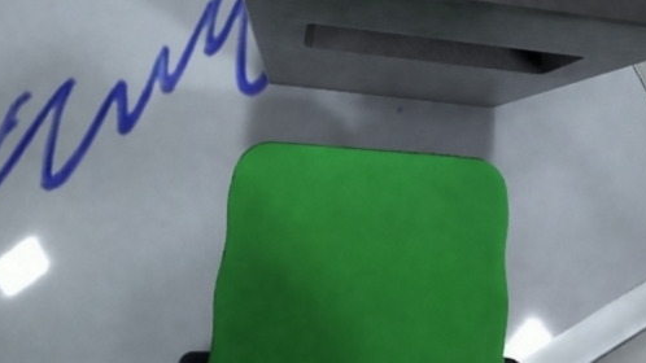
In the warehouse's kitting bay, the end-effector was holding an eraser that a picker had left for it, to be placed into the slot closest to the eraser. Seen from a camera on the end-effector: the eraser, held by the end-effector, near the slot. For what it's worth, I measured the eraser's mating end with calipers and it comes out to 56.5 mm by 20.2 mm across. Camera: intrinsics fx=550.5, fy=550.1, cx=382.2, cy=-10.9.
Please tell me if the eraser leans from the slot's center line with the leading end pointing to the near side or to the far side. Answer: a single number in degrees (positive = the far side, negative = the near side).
-1
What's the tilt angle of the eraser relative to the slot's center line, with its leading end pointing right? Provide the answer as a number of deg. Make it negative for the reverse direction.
-1
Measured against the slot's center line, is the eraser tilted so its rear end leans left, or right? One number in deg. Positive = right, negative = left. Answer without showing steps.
+1
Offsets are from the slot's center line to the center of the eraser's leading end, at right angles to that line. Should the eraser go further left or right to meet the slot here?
right
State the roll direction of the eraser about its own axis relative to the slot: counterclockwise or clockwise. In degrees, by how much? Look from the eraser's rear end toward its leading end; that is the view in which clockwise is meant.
0°
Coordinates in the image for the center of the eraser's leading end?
(371, 147)
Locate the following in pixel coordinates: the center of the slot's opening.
(437, 51)
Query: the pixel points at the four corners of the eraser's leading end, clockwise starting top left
(253, 137), (495, 155), (468, 156), (260, 141)
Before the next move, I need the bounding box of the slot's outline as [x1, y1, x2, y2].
[304, 22, 588, 74]
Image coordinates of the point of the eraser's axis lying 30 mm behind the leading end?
(360, 302)
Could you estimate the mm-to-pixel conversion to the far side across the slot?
1.0
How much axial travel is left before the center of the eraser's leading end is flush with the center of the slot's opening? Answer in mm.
21.6 mm
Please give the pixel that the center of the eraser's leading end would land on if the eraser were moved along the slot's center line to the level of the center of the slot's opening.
(380, 51)
